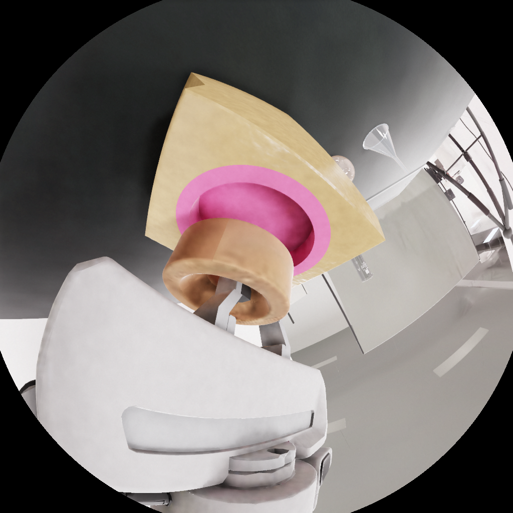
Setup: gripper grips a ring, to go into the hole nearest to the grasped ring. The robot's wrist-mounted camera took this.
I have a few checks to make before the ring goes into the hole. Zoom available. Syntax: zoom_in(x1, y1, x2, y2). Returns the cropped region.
zoom_in(100, 110, 350, 360)
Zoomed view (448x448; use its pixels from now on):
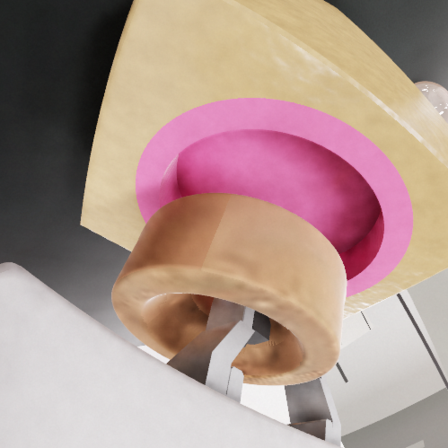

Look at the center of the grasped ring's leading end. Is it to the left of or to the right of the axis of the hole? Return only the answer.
Left

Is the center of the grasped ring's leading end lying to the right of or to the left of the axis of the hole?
Left

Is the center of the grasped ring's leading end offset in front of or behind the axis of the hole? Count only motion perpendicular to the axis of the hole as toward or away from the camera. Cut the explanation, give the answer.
Behind

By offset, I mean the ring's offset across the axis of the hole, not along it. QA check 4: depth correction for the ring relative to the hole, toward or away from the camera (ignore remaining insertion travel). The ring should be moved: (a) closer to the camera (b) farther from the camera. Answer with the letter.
a

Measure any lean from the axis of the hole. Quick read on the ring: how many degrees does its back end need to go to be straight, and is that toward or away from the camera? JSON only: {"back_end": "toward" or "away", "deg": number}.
{"back_end": "away", "deg": 2.9}

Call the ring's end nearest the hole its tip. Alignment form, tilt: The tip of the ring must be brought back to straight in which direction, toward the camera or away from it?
The tip must be brought back 2.9° toward the camera.
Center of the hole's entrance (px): (266, 229)
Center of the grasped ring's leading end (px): (240, 273)
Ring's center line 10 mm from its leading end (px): (234, 295)
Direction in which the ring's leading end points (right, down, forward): [0.17, -0.76, 0.63]
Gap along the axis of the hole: 12.9 mm
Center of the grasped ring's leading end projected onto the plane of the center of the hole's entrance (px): (248, 247)
